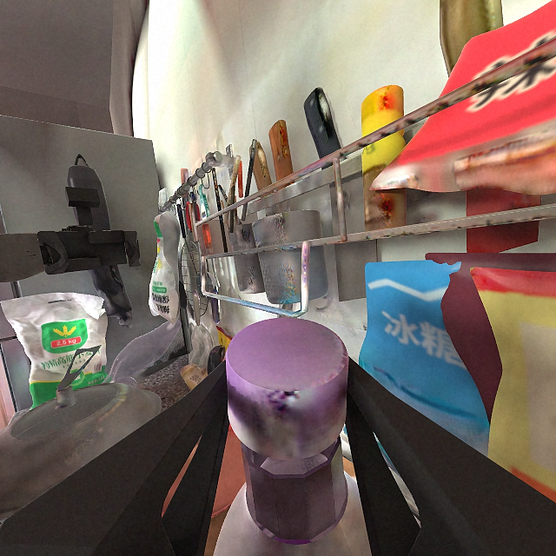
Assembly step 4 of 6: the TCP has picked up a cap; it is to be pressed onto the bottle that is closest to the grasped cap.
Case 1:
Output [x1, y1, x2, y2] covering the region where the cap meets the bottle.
[180, 290, 420, 530]
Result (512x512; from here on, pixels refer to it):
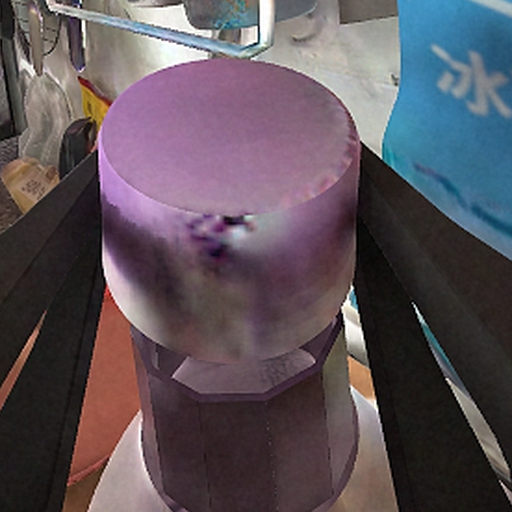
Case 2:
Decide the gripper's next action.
Tilt the cap's back end 5° to the left and 13° away from the viewer, pivoting on its lower end. Then slide it straight on.
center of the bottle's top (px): (235, 303)
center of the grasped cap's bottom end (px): (227, 235)
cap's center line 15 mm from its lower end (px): (227, 174)
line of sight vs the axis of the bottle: 50°
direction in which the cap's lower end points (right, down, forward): [0.01, 0.94, 0.33]
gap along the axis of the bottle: 15 mm
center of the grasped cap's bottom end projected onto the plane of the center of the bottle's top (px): (235, 303)
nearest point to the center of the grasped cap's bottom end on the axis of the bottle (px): (228, 235)
